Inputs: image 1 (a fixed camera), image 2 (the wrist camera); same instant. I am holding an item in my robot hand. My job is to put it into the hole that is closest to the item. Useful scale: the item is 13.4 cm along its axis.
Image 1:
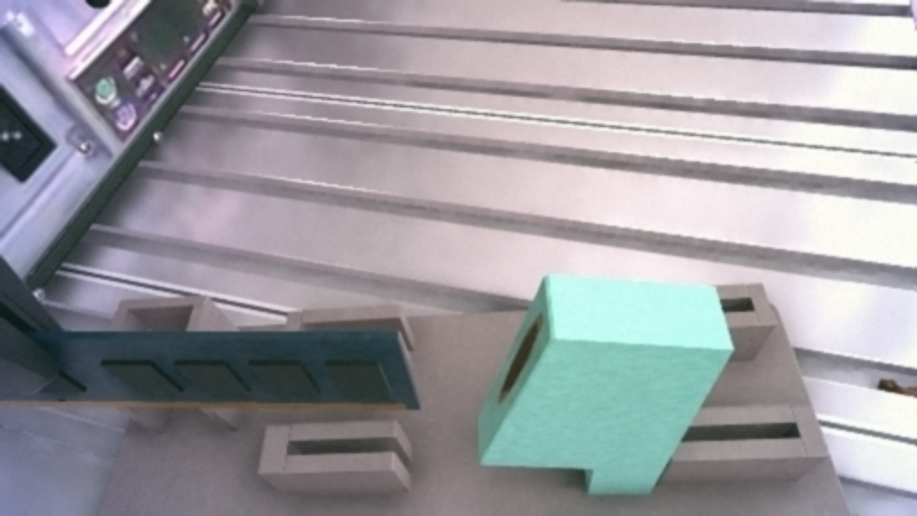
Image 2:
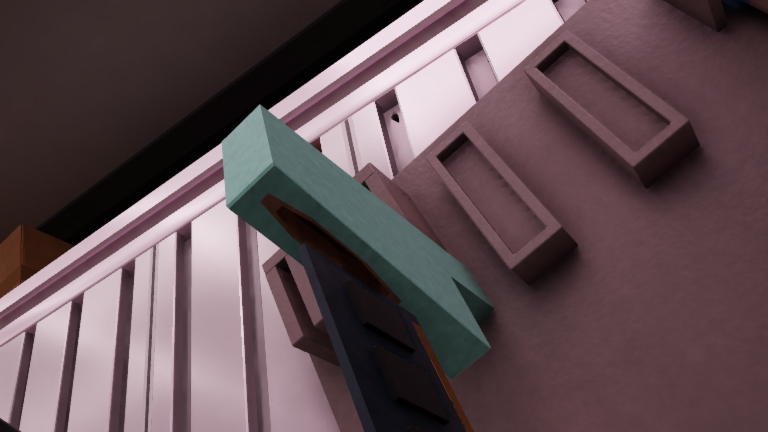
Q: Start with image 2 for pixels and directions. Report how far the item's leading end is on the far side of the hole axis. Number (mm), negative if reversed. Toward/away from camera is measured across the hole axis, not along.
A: -7
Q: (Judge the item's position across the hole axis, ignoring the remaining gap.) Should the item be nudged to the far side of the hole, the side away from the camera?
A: Yes
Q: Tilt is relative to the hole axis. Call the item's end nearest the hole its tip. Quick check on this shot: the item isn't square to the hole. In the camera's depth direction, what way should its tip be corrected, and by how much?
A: Away from the camera, 12°
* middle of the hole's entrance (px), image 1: (517, 364)
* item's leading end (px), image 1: (411, 375)
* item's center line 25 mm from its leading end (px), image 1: (272, 375)
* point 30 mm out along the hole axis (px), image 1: (359, 355)
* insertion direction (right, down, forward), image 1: [0.99, 0.08, 0.11]
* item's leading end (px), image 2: (361, 285)
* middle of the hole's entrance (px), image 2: (336, 255)
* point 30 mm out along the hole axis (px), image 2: (369, 358)
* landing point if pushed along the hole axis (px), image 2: (339, 222)
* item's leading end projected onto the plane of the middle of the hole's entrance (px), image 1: (525, 381)
